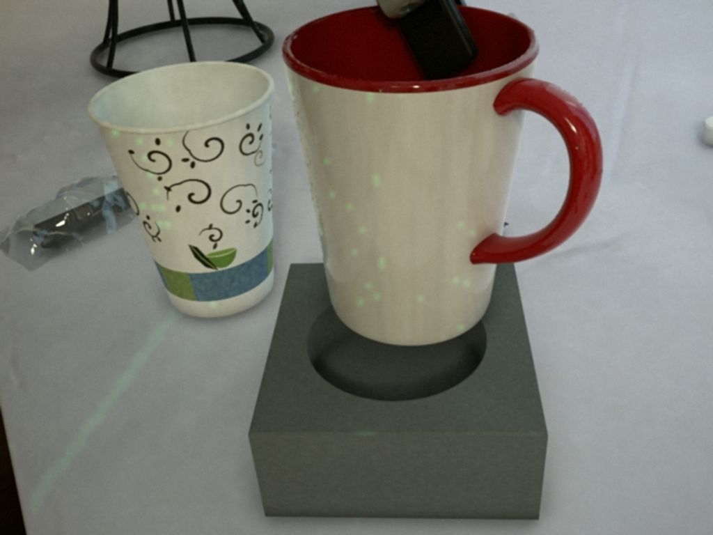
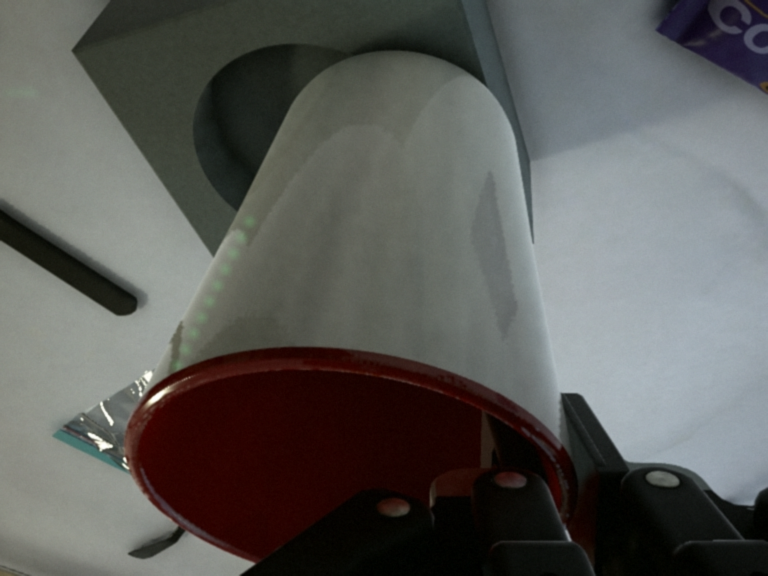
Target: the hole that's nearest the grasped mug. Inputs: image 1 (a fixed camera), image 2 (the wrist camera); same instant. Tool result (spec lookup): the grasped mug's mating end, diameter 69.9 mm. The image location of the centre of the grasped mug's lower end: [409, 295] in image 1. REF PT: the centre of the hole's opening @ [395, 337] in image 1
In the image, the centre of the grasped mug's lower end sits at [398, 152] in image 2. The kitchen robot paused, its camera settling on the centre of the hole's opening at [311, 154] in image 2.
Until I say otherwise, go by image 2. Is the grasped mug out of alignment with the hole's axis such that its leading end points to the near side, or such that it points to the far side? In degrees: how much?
near side, 1°
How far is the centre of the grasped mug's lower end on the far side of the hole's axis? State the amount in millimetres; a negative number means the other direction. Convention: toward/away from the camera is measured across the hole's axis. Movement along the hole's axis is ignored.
-9.0
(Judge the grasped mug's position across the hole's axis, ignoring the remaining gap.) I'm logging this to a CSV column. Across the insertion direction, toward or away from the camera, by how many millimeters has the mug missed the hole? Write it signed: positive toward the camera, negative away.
9.0
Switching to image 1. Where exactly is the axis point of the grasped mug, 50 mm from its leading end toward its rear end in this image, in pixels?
[409, 191]
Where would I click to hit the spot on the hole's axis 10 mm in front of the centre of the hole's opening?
[395, 317]
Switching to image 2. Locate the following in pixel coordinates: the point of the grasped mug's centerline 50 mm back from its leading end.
[380, 277]
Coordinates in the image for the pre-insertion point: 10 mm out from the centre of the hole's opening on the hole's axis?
[305, 175]
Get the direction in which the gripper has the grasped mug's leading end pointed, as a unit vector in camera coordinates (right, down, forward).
[0.10, -0.73, 0.68]
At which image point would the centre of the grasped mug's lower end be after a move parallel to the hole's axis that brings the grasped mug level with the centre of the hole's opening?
[399, 149]
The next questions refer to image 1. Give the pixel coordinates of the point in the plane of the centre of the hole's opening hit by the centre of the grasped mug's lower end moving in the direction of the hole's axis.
[409, 298]
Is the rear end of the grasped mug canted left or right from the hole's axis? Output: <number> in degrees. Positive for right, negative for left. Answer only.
1
